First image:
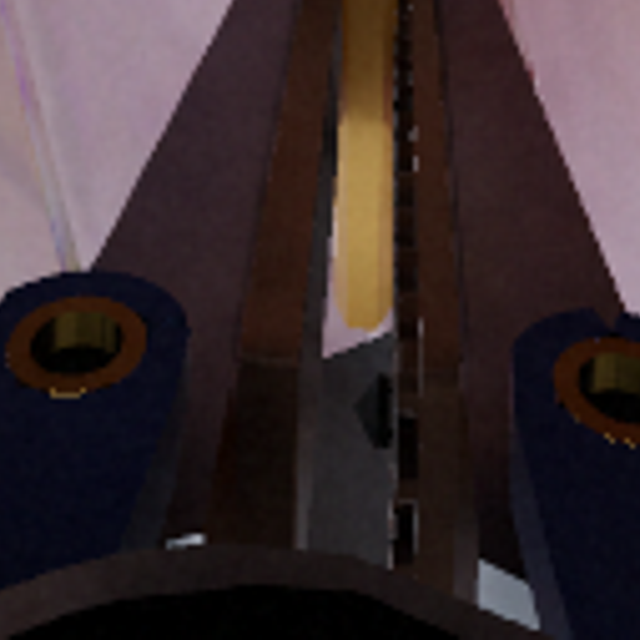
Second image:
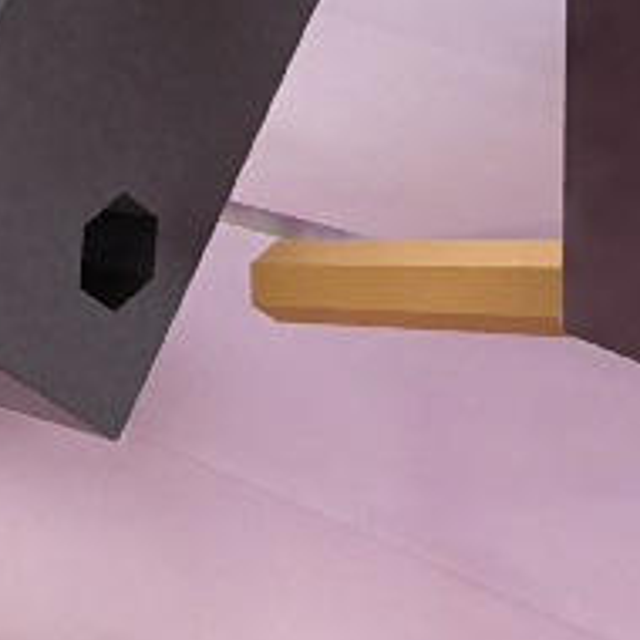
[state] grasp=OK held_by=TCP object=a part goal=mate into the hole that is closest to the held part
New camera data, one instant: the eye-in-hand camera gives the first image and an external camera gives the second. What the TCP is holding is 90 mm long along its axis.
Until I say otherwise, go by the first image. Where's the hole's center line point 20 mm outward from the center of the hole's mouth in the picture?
(403, 285)
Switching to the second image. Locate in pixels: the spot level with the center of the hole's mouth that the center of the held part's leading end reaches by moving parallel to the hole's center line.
(167, 262)
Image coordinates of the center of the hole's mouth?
(119, 252)
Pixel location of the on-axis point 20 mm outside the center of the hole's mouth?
(319, 288)
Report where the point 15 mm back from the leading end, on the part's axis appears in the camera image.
(436, 285)
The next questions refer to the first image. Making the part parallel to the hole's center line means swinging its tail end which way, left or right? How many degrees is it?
0.1° right
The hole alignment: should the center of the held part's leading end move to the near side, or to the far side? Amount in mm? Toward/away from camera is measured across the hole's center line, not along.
4.0 mm to the near side
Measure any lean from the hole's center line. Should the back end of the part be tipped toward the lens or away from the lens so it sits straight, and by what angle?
Away from the lens, 8.6°
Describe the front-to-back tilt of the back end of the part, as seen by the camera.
Leaning toward the camera
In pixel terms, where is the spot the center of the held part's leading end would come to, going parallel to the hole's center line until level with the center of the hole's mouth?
(361, 374)
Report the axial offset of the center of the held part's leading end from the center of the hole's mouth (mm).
11.4
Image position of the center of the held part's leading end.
(363, 305)
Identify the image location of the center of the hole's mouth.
(397, 411)
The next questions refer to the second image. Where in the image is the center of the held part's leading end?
(276, 281)
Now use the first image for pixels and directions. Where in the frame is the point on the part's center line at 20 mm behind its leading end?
(365, 196)
